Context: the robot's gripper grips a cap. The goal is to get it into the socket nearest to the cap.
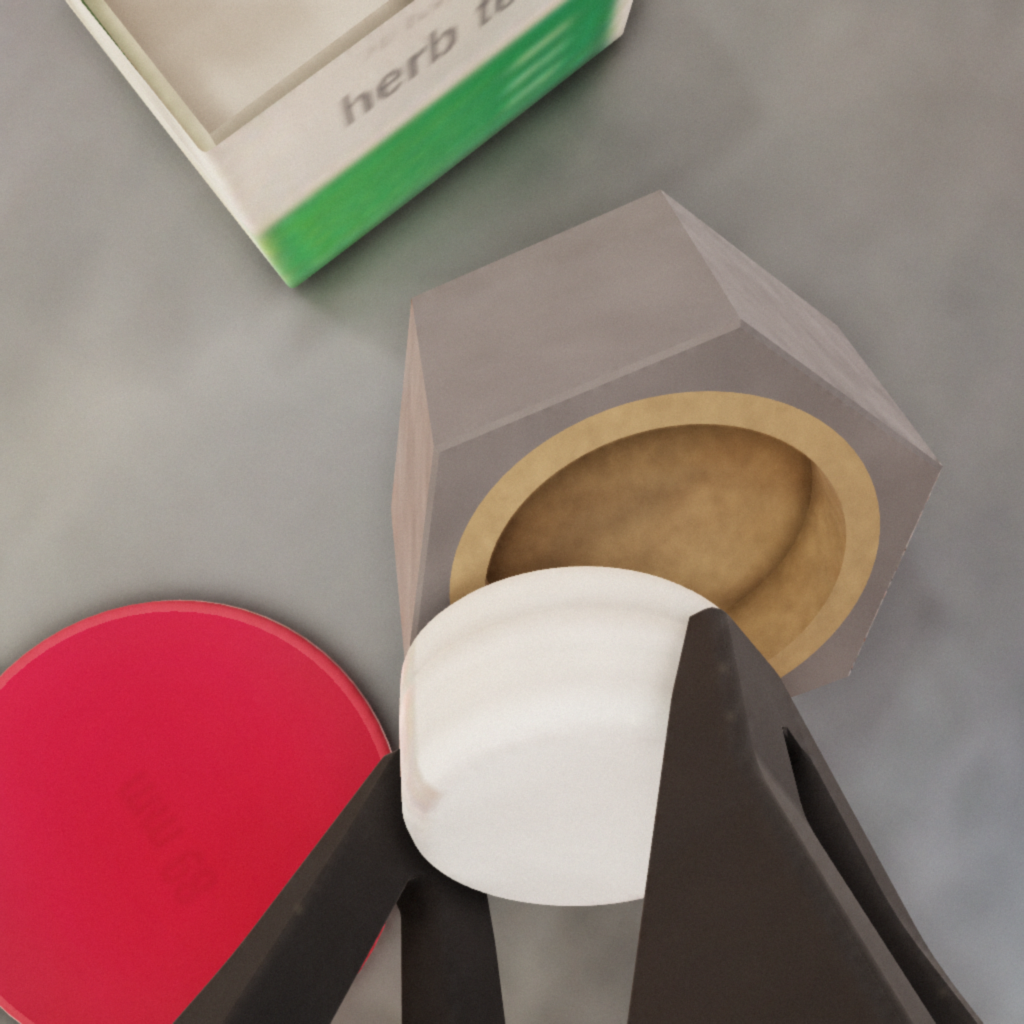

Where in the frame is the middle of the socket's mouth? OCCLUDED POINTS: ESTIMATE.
(667, 577)
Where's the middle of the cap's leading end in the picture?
(574, 677)
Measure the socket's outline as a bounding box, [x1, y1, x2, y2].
[485, 423, 846, 703]
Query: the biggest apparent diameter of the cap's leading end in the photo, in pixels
348 px
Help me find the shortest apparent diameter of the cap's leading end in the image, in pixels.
213 px
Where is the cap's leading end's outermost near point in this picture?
(530, 564)
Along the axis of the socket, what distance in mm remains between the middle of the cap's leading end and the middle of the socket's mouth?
8.7 mm
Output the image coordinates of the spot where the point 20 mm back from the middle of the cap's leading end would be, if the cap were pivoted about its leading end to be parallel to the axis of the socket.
(608, 812)
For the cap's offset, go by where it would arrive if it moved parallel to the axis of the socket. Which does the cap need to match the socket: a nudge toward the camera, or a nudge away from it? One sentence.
It needs a nudge toward the camera.
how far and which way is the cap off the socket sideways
14.5 mm left
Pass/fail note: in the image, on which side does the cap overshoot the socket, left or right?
Left
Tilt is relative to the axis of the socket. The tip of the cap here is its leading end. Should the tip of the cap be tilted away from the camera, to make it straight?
Yes
